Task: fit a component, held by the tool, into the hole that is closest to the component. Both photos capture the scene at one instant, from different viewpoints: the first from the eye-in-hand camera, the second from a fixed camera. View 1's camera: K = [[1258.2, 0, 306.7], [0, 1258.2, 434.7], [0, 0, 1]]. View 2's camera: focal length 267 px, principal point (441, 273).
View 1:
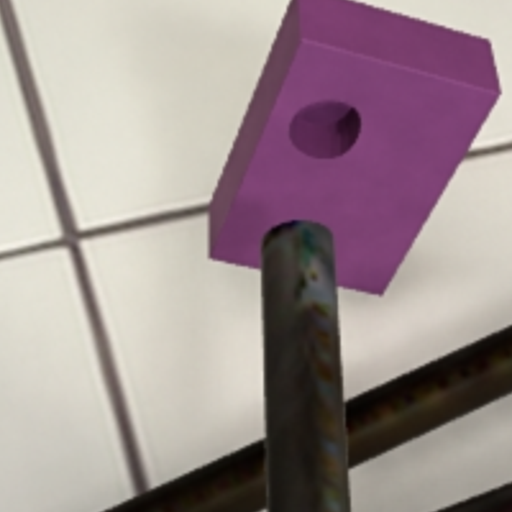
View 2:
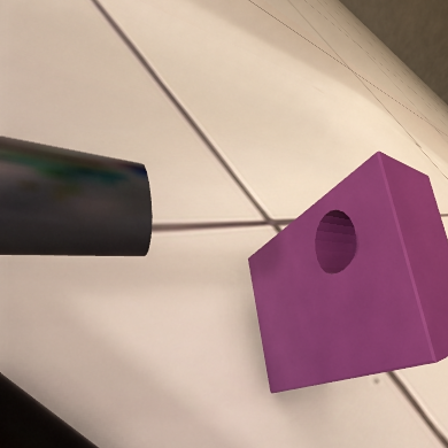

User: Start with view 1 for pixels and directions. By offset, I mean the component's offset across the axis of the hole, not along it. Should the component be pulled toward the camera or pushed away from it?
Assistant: pulled

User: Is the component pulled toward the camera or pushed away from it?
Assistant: pushed

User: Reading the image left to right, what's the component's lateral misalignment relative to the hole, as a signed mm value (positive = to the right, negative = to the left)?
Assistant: -9 mm

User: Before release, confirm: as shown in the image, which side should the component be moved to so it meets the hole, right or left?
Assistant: Right

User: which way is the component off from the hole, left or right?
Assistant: left

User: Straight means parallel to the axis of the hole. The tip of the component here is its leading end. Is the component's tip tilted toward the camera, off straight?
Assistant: Yes.

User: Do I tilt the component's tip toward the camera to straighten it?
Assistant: No.
